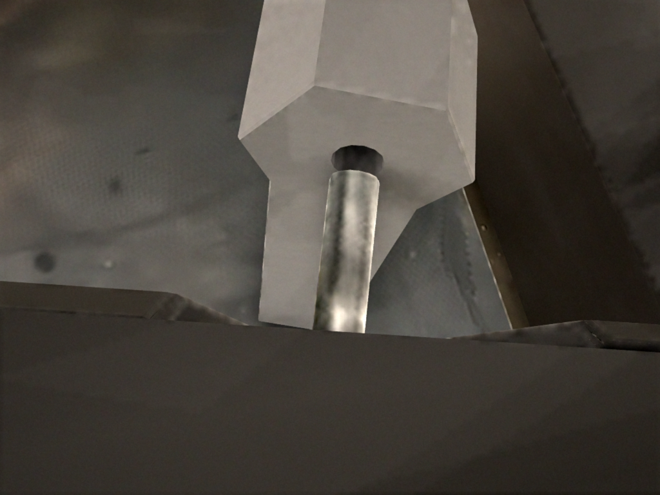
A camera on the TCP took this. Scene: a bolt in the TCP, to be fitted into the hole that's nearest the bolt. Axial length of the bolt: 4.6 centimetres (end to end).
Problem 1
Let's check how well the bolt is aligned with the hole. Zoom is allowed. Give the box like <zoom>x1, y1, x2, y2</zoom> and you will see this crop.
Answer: <zoom>190, 110, 490, 410</zoom>
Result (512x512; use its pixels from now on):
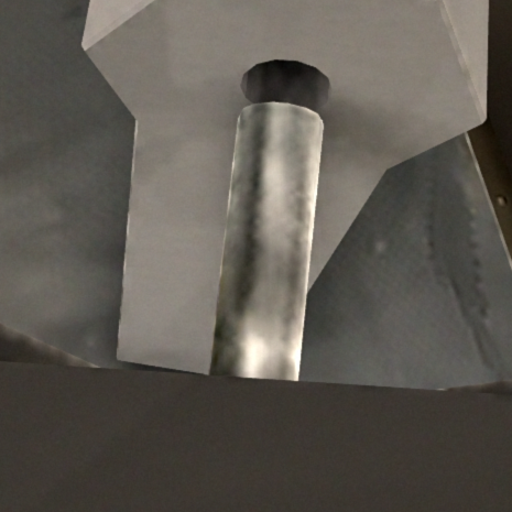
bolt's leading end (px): (281, 114)
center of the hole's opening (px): (286, 87)
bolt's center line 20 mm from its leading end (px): (258, 325)
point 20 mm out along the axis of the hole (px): (266, 279)
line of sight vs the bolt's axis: 70°
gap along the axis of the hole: 2.5 mm
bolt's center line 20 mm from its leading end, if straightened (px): (260, 308)
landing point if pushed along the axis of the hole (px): (283, 92)

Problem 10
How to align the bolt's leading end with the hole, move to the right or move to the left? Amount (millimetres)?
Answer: right, 0.2 mm

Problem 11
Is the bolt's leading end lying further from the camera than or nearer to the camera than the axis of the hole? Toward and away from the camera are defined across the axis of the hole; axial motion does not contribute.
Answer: further

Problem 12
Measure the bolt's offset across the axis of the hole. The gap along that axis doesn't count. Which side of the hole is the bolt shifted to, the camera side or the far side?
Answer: The far side, 0.8 mm.

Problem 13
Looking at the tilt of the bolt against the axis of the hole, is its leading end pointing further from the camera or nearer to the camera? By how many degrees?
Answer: nearer, 14°

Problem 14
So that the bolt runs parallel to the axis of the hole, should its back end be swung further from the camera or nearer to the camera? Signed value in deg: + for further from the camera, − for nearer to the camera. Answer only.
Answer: -14
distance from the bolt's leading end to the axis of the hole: 0.8 mm
